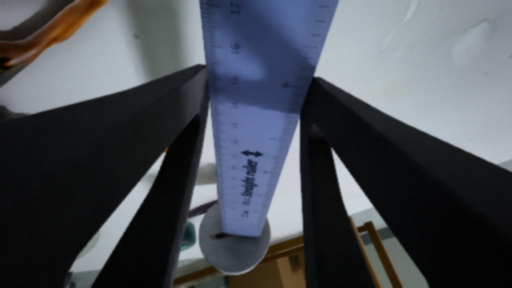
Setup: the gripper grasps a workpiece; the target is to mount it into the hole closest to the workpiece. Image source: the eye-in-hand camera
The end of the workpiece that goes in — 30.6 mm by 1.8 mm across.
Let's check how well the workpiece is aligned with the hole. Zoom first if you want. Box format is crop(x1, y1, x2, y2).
crop(190, 180, 290, 280)
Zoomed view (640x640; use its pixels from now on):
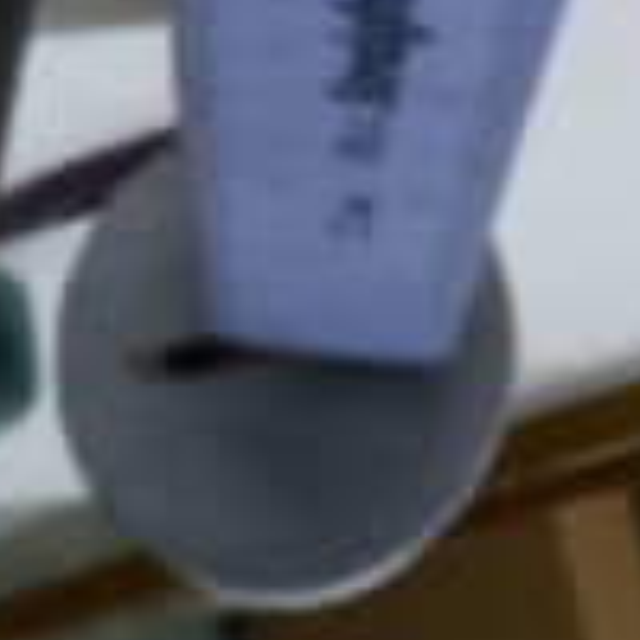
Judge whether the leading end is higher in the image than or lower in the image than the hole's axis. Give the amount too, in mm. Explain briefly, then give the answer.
Leading end at (329, 348), hole at (287, 335)
Gap along the axis ≈ 1.0 mm
Pushed straight in, it lands at (329, 349)
Its miss has a component of 14.0 px down in the image
Scale that way ≈ 8.16 px/mm
Offset = 14.0 / 8.16 = 1.7 mm
=> lower, 1.7 mm
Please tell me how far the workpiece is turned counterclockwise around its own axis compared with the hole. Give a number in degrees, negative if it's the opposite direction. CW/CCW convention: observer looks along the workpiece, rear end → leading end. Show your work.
Across its leading end, its midline runs from (216, 336) to (442, 360)
Matched to the hole, that would run from (217, 375) to (438, 321)
So it's rolled about 19° clockwise
=> -19
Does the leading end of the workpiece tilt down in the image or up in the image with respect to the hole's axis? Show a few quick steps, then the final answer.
Leading end at (329, 348)
50 mm back along its center line: (345, 208)
If it were straight, that would be at (338, 260)
The difference has a component of 53.7 px up in the image
At about 10.05 px/mm, that's 53.7 / 10.05 = 5.3 mm
Its rear end leans asin(5.3 / 50) = 6° that way, so its leading end points down in the image
=> down
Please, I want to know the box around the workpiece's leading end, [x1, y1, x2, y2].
[216, 330, 443, 362]
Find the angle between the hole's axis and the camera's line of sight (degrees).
10 degrees
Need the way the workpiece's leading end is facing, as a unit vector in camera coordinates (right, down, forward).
[-0.08, 0.59, 0.80]
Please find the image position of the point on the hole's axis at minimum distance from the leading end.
(287, 333)
